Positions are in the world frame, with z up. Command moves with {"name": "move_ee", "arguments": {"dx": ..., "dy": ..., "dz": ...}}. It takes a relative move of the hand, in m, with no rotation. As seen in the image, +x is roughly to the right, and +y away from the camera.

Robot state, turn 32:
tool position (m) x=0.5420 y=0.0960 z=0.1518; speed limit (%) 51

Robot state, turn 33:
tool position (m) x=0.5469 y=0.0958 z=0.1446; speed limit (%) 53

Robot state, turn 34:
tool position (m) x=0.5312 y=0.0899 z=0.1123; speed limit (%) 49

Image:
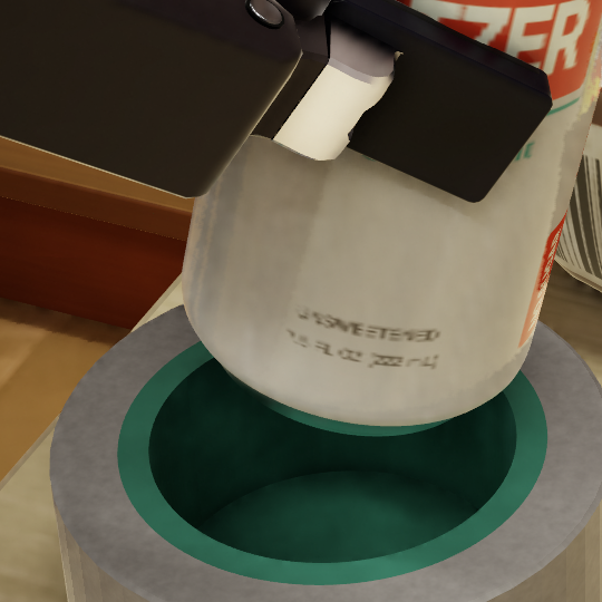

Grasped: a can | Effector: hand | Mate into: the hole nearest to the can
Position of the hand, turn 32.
x=0.5420 y=0.0960 z=0.1518
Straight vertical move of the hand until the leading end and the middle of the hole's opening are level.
{"name": "move_ee", "arguments": {"dx": 0.0000, "dy": 0.0000, "dz": -0.0137}}
